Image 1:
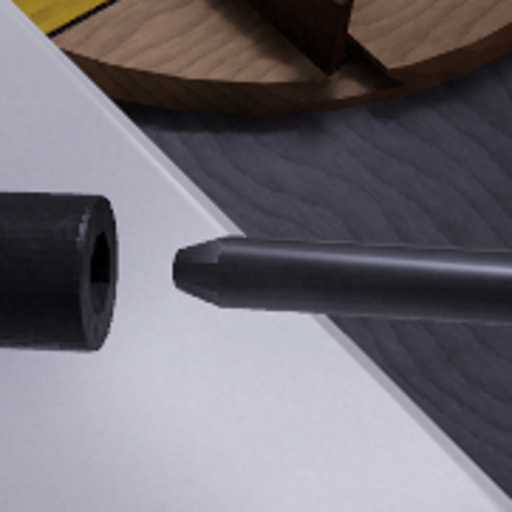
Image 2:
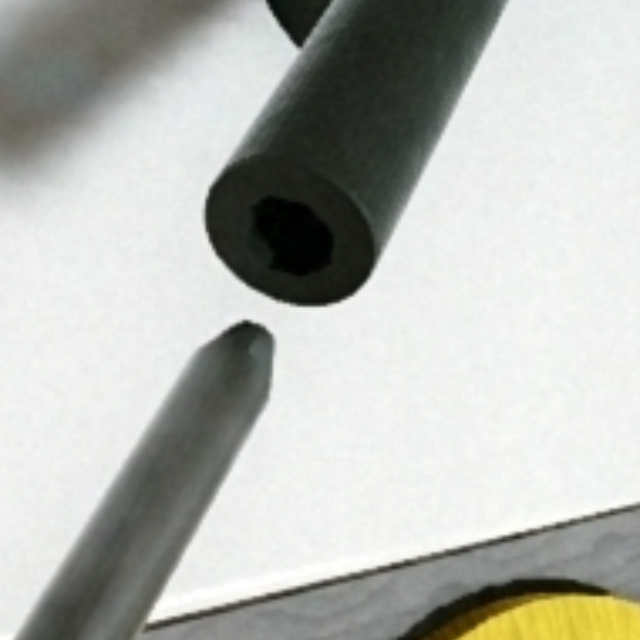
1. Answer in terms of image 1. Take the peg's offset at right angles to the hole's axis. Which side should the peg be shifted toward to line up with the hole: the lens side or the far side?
the lens side
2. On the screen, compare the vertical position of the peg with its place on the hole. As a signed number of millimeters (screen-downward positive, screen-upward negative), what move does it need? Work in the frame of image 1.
+0.8 mm
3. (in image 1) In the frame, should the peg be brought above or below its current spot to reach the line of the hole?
Below
